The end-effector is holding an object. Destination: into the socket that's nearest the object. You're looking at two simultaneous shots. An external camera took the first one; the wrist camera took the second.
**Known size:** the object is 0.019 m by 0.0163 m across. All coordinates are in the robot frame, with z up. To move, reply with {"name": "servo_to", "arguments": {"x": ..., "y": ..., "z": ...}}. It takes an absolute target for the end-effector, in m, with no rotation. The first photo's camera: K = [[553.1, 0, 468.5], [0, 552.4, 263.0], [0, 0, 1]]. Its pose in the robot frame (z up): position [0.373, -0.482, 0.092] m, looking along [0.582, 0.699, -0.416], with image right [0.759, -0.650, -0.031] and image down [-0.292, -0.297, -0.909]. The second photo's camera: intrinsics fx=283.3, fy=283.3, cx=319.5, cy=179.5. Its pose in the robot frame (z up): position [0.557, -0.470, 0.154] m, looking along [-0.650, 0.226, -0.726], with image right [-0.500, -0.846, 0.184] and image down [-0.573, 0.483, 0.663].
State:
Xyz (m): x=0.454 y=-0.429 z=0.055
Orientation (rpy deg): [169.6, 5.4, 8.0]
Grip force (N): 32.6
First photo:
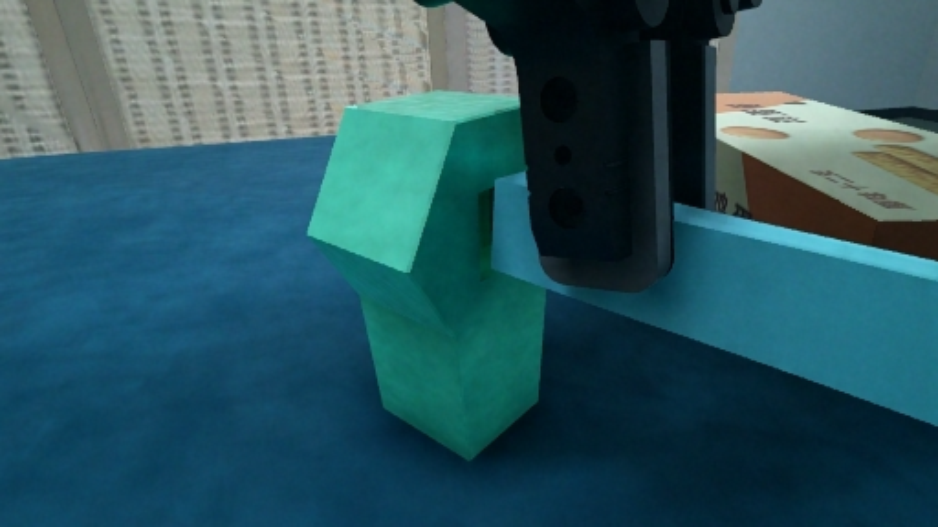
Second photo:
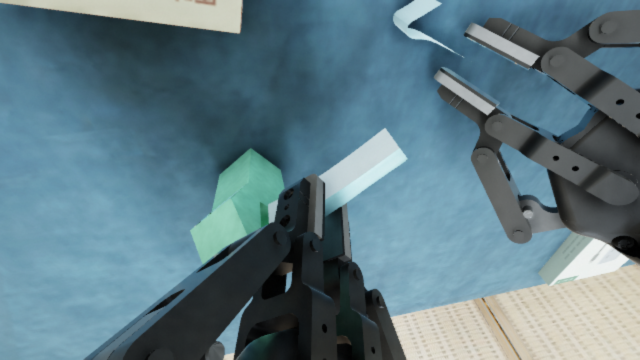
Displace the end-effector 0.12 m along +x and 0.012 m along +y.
{"name": "servo_to", "arguments": {"x": 0.574, "y": -0.417, "z": 0.055}}
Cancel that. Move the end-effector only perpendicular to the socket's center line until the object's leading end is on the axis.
{"name": "servo_to", "arguments": {"x": 0.455, "y": -0.429, "z": 0.051}}
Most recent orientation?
[169.6, 5.4, 8.0]
